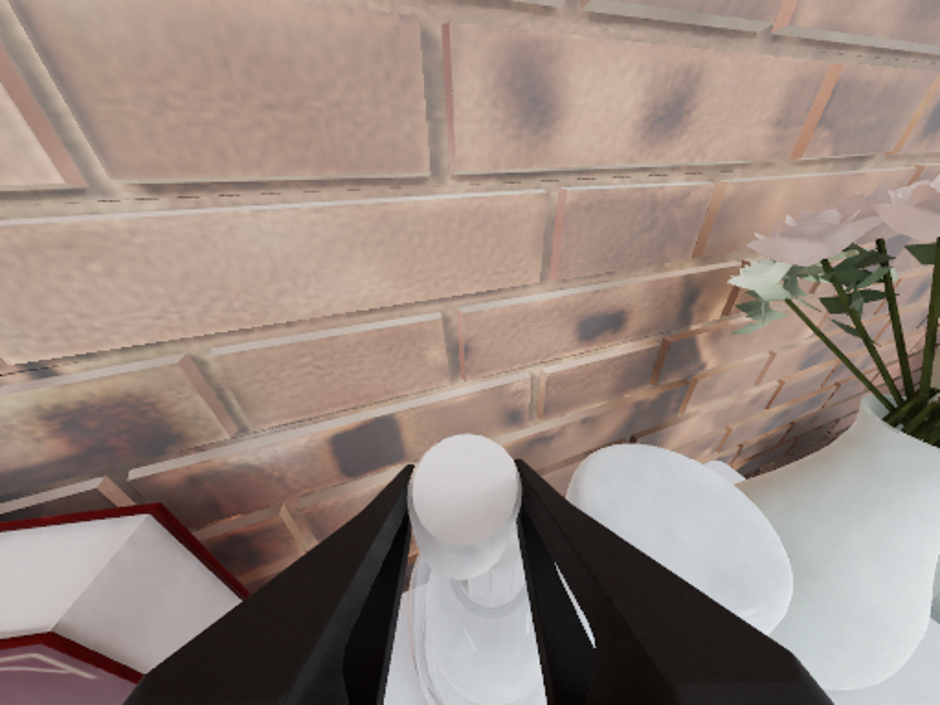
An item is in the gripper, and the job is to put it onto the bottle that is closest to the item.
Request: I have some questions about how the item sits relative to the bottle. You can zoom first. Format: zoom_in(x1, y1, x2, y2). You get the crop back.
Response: zoom_in(350, 400, 620, 670)
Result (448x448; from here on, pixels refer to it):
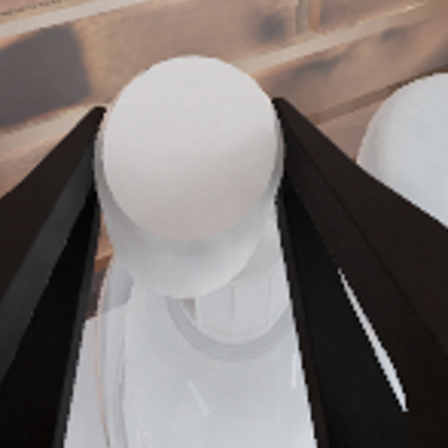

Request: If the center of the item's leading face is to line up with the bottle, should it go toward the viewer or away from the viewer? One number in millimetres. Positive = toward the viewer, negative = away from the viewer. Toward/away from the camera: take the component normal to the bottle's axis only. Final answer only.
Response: 0.3

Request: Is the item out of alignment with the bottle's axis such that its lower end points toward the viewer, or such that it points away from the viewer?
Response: Away
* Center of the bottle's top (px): (232, 207)
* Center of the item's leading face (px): (187, 194)
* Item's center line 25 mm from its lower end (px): (189, 147)
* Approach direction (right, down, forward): [0.04, 0.86, 0.51]
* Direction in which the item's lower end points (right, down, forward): [-0.03, 0.74, 0.67]
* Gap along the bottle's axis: 5.7 mm
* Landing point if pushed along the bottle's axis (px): (188, 207)
